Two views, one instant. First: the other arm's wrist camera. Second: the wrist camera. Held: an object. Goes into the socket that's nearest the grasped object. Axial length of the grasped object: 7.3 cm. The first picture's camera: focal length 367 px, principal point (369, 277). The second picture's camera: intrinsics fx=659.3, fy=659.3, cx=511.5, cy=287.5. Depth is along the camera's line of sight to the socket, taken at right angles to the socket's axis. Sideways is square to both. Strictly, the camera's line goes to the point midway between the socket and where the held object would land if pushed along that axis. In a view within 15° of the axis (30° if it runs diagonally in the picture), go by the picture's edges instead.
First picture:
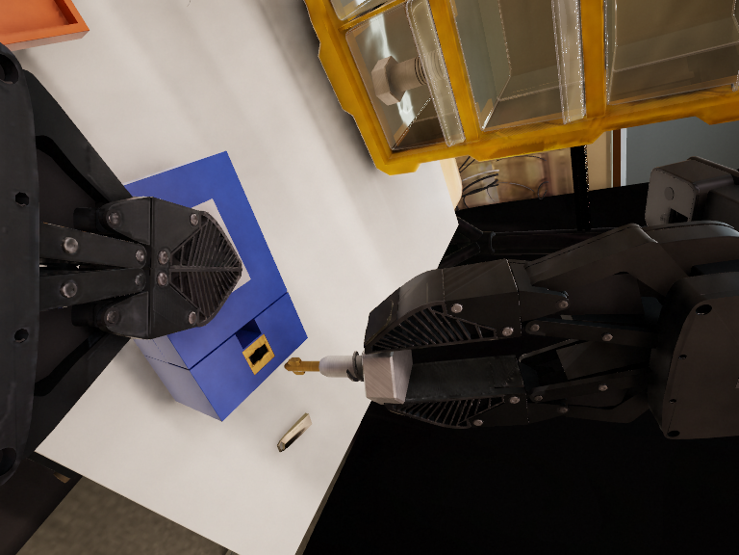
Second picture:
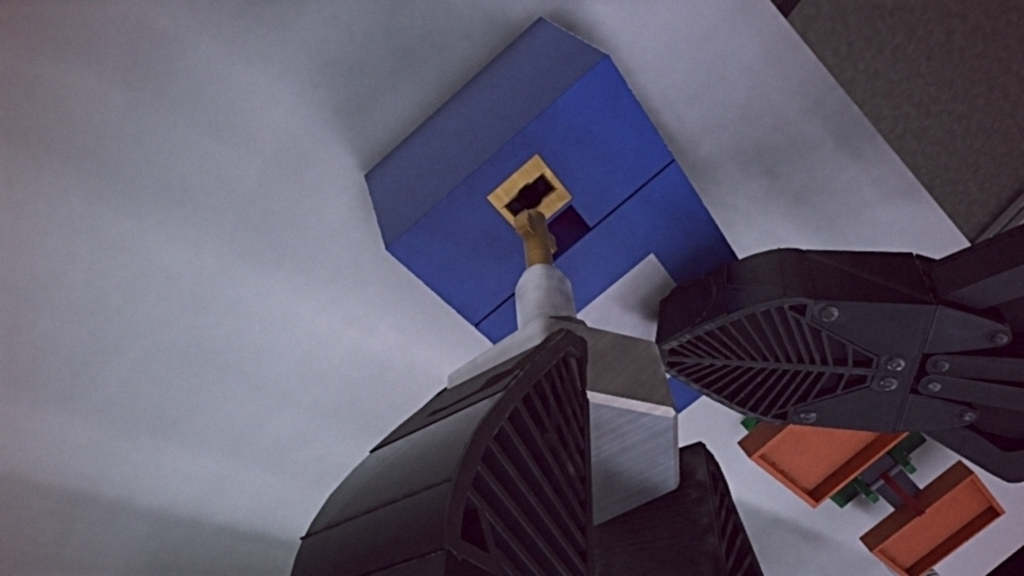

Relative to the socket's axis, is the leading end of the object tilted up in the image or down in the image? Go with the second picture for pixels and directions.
up
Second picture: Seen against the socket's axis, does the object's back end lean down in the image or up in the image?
down
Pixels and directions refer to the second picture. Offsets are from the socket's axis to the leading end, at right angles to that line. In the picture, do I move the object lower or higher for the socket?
Move it lower in the picture.
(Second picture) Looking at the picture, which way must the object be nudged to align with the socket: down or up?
Down
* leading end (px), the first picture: (285, 366)
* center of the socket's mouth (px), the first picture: (259, 354)
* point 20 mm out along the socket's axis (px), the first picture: (281, 359)
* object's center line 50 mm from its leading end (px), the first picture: (363, 366)
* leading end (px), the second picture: (532, 213)
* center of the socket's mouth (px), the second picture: (530, 197)
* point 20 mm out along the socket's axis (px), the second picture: (555, 230)
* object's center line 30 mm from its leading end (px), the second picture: (543, 294)
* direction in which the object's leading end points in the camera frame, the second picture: [-0.05, -0.65, 0.76]
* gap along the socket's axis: 18.0 mm
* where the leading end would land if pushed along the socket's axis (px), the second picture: (511, 184)
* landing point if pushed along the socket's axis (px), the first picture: (265, 361)
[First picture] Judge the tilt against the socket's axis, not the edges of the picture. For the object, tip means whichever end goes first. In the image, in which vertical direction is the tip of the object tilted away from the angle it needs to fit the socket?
Down
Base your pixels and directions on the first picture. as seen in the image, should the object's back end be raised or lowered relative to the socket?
it should be lowered.
